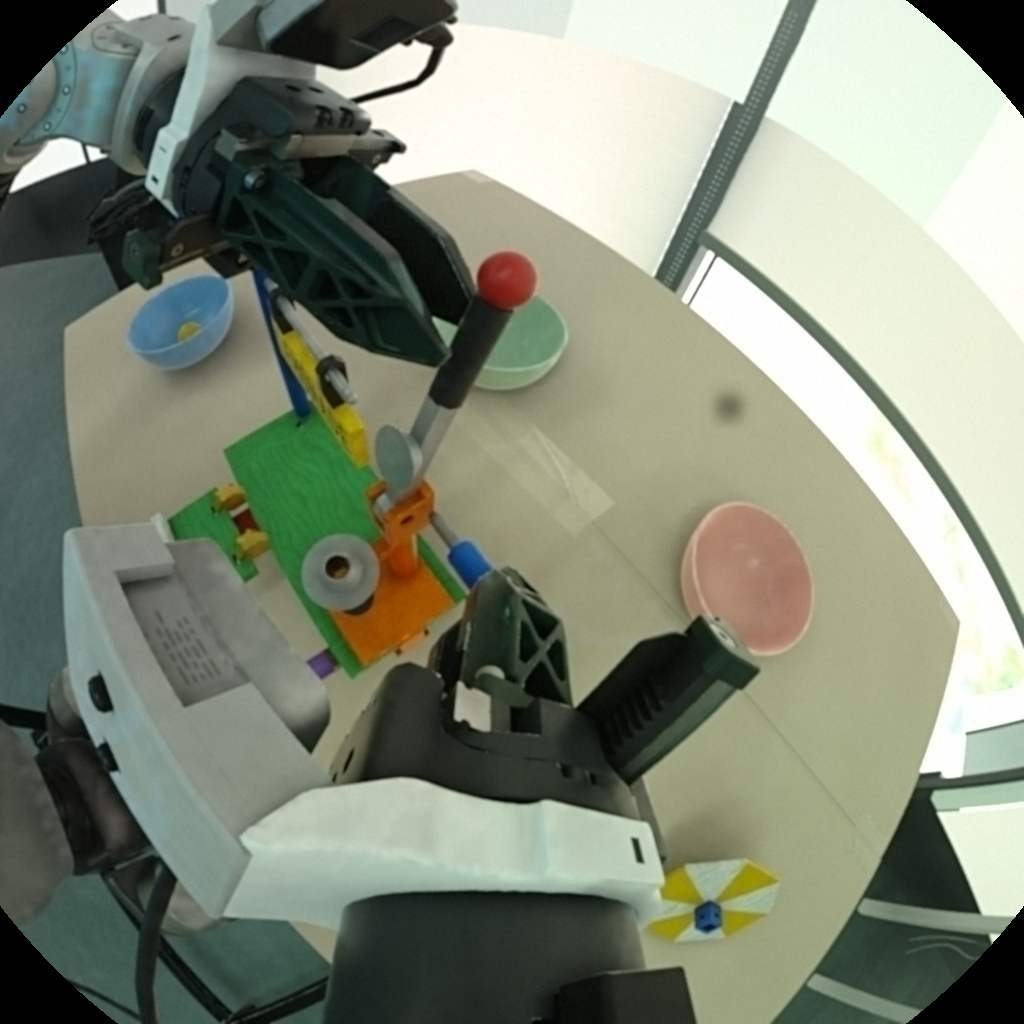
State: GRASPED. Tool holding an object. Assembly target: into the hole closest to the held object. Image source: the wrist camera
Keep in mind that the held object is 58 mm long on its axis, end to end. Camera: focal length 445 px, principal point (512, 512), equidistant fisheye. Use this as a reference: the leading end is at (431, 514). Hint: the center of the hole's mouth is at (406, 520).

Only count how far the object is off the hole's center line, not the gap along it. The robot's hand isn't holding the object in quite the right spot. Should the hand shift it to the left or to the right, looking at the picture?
It should shift it to the left.

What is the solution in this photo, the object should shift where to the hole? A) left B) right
A

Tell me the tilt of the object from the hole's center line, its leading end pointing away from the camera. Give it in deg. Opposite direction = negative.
+20.8

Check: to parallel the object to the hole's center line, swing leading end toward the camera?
Yes

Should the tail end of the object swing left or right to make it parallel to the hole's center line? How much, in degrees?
Right, 1.2°

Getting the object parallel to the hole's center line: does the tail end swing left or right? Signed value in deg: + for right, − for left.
+1.2

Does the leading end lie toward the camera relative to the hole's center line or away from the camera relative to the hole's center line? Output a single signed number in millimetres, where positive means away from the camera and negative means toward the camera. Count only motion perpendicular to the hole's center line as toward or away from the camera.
+4

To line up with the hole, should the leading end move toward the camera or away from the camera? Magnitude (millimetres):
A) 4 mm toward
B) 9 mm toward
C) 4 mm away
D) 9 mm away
A

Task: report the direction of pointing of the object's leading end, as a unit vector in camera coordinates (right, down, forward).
[-0.56, -0.60, 0.56]

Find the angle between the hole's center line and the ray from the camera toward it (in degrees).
68.8°

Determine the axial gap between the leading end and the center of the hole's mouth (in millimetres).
3 mm

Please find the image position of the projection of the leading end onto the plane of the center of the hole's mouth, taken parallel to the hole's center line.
(428, 509)

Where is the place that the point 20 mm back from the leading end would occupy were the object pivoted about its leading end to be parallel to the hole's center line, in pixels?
(460, 550)
